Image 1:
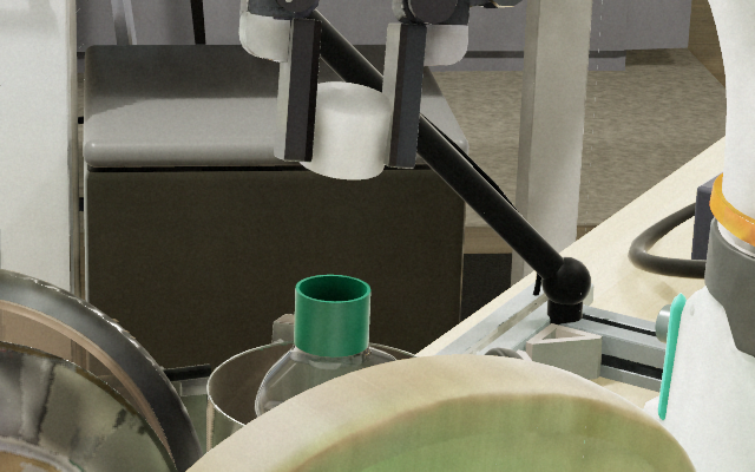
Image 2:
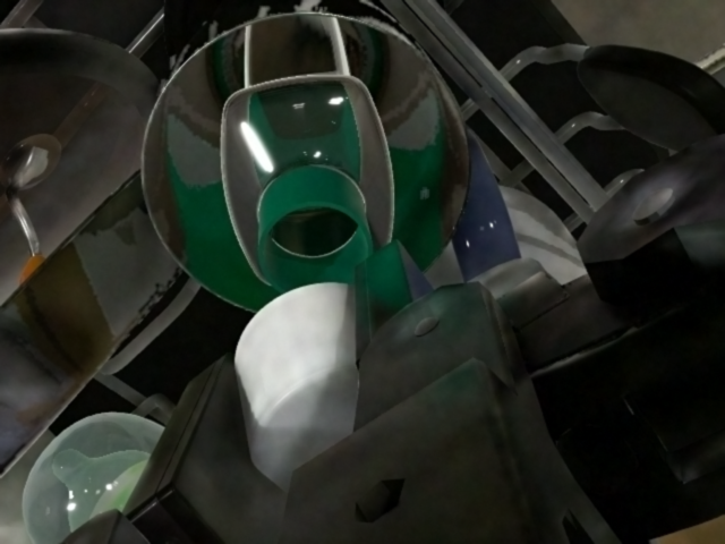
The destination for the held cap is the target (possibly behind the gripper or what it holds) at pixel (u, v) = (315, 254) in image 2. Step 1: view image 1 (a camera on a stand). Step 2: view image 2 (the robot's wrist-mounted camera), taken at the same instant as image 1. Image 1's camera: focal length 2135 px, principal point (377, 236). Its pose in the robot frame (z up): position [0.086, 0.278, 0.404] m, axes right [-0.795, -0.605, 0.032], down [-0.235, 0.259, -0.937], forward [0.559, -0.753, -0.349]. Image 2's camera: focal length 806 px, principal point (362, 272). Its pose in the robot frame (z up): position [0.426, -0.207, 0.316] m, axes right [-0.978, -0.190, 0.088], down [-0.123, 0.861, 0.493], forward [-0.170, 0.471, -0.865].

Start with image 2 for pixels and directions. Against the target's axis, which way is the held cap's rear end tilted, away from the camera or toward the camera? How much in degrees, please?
Away, 1°
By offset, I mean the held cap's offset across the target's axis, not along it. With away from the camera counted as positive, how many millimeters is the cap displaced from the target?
-3 mm
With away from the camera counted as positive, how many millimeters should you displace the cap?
3 mm
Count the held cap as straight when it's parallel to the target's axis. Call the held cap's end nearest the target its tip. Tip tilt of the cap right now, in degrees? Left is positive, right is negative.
+8°
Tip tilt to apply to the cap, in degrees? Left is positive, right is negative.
-8°
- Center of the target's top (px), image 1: (333, 288)
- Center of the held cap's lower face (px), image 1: (339, 161)
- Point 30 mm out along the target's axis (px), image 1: (336, 182)
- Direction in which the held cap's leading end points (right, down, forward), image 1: [-0.15, 0.89, 0.42]
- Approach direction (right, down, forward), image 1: [-0.03, 0.94, 0.35]
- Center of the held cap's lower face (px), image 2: (320, 355)
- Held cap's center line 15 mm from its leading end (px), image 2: (344, 428)
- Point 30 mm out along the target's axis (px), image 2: (324, 353)
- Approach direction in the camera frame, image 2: [-0.09, -0.49, 0.87]
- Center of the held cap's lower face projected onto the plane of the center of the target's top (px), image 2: (312, 238)
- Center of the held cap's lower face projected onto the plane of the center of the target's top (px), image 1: (336, 284)
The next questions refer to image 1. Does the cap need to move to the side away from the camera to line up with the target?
No
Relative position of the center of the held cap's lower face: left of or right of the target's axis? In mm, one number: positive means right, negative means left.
1
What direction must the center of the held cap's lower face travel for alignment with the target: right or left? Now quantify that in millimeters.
Left, 1 mm
